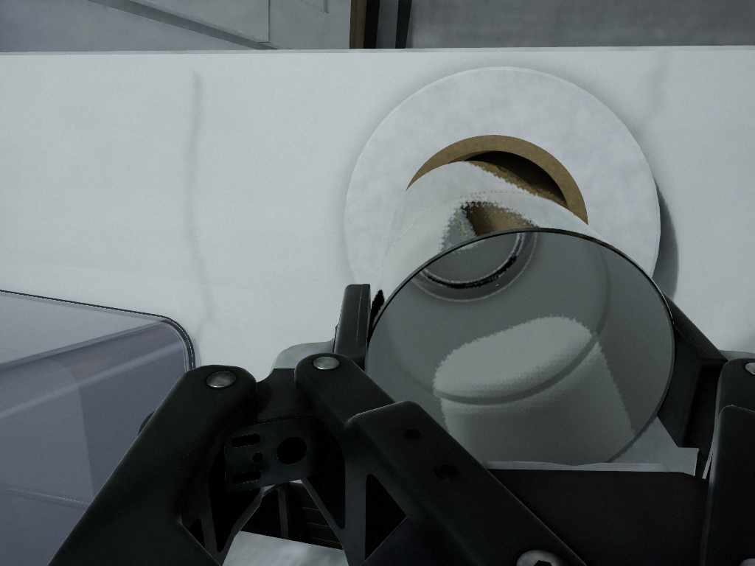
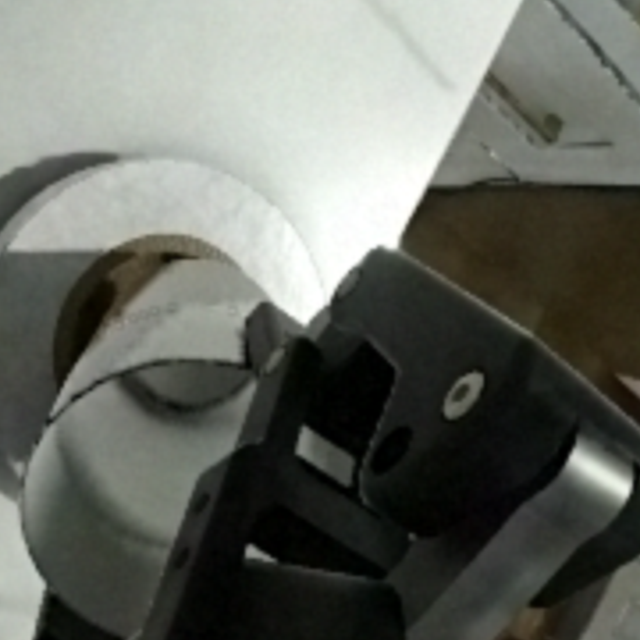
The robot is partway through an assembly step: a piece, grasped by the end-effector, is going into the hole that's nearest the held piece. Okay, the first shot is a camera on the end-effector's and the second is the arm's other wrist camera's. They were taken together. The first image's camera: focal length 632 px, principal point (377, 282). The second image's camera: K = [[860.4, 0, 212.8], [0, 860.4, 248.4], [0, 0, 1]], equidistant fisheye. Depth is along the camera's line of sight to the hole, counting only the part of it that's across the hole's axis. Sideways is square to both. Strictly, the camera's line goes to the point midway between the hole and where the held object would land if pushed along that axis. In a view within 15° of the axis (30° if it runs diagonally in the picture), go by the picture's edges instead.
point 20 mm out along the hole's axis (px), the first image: (474, 238)
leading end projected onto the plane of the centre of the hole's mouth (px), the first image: (471, 227)
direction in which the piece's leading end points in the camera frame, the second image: [-0.03, -0.26, 0.96]
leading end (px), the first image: (463, 231)
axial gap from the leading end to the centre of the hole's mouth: 12.7 mm
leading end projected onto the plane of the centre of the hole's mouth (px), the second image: (177, 335)

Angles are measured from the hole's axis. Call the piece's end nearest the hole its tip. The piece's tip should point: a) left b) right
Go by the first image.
b

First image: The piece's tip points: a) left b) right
a
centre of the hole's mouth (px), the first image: (487, 232)
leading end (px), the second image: (193, 341)

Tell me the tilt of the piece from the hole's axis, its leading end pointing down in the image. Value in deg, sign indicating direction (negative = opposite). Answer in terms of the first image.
-12

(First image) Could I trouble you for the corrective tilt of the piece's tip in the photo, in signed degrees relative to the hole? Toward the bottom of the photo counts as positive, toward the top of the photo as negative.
+12°
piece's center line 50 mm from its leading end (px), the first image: (484, 285)
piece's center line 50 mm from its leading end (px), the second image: (194, 416)
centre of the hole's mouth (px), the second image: (164, 350)

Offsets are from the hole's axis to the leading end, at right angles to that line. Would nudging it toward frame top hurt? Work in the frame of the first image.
Yes

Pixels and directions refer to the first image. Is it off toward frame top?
Yes

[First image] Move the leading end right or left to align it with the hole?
right

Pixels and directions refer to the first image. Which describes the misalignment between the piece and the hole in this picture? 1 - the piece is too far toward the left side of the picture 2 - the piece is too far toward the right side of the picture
1
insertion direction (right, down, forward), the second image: [-0.40, -0.05, 0.92]
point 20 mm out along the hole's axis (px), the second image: (188, 361)

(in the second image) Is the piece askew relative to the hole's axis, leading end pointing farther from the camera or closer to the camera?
farther

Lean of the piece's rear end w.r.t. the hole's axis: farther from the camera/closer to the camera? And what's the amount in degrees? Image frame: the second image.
closer, 15 degrees
